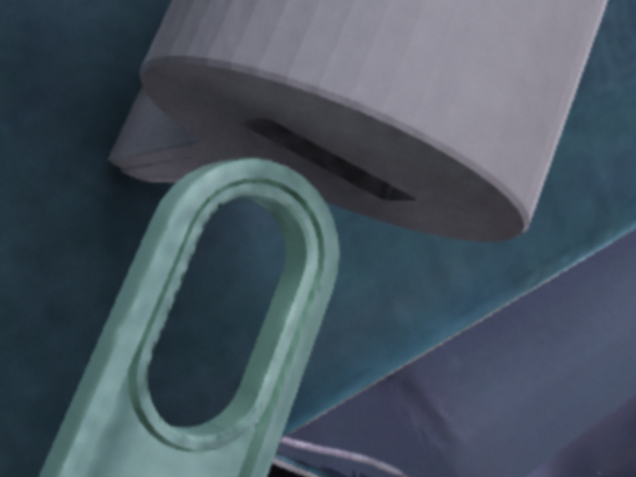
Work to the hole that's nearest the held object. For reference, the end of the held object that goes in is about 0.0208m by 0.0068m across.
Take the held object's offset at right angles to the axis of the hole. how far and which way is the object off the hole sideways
5.0 mm left

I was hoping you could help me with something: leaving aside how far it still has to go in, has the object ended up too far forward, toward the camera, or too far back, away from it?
forward

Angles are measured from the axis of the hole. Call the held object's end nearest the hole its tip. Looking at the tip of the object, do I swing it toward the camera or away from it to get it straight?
Toward
